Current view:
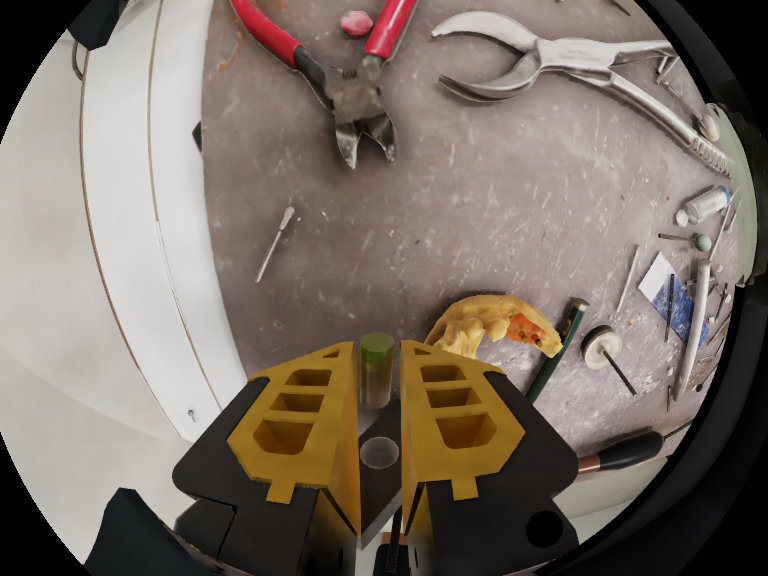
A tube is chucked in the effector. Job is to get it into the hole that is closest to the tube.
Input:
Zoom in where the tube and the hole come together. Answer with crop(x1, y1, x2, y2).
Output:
crop(260, 320, 450, 510)
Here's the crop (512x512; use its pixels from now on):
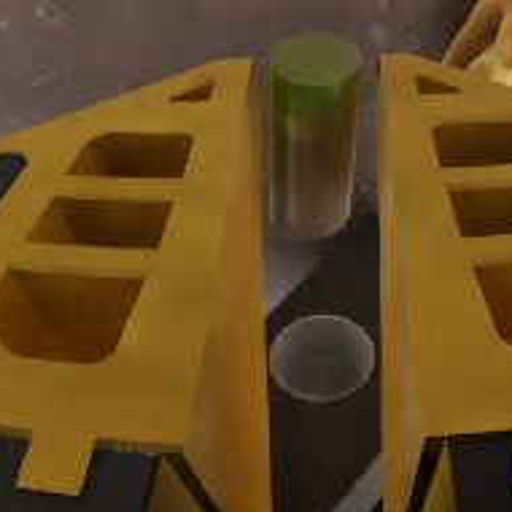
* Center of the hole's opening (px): x=321, y=356
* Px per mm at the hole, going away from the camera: 4.9
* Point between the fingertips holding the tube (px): x=317, y=80
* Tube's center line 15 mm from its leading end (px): x=312, y=130
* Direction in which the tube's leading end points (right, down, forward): [-0.04, 0.92, 0.39]
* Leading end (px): x=309, y=210
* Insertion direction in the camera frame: [-0.04, 0.91, 0.41]
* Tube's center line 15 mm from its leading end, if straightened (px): x=311, y=131
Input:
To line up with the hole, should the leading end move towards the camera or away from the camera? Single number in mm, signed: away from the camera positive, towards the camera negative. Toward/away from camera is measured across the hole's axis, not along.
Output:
-5
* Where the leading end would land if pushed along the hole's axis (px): x=306, y=333
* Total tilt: 1.0°
